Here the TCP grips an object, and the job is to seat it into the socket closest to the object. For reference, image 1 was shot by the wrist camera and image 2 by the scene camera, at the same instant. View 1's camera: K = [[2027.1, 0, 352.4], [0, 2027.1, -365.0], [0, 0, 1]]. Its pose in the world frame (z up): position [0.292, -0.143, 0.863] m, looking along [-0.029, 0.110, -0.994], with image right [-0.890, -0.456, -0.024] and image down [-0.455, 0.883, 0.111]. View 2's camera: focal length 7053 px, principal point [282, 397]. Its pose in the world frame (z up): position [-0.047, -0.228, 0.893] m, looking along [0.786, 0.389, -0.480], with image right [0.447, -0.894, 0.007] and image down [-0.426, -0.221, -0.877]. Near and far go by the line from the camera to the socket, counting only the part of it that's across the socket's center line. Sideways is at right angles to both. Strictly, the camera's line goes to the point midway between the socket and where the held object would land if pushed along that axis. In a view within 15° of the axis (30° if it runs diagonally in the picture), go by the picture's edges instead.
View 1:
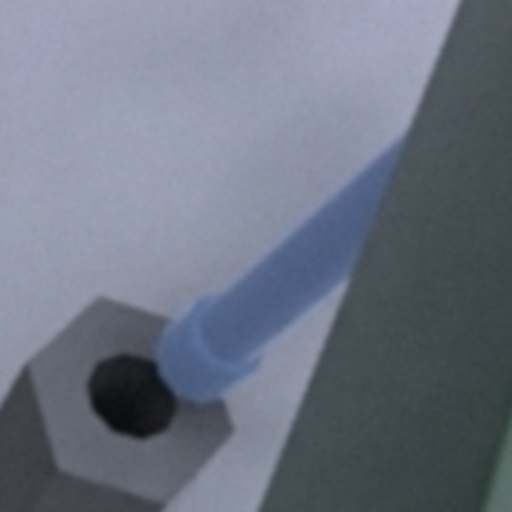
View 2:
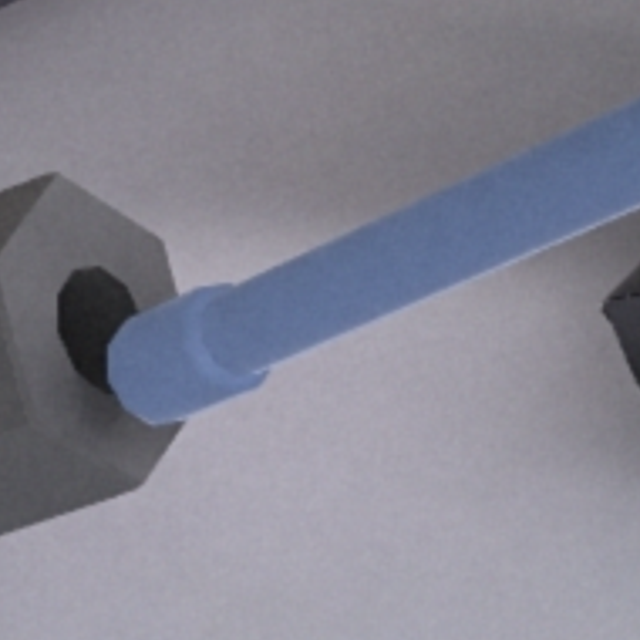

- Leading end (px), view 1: [192, 364]
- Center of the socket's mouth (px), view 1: [132, 396]
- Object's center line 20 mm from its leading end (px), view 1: [289, 281]
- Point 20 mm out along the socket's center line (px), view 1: [210, 277]
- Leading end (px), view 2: [147, 374]
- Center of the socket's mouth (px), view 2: [101, 327]
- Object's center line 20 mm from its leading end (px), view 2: [378, 260]
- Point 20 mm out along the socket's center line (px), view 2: [367, 233]
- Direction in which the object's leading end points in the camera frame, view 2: [-0.66, 0.32, 0.68]
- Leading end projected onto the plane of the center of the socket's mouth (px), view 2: [96, 392]
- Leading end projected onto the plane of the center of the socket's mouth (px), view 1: [177, 386]
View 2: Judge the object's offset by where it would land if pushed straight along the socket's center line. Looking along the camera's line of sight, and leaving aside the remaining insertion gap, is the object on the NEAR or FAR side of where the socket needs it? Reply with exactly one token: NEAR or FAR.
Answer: NEAR
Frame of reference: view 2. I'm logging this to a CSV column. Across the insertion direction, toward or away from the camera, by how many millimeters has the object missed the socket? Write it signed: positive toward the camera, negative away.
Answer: 2.6
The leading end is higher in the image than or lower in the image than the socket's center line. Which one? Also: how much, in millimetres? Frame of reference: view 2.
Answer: 3.5 mm lower
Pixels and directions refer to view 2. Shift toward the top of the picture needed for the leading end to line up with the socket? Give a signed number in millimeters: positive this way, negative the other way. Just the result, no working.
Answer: 3.5
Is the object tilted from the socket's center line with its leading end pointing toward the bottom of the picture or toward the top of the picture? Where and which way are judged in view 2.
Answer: Down
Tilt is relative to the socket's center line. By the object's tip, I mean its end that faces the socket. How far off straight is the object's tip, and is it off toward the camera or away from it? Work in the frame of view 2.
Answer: 8°, away from the camera
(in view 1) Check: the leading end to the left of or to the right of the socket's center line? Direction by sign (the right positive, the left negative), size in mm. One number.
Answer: 2.7
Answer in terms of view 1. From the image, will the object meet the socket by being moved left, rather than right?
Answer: Yes
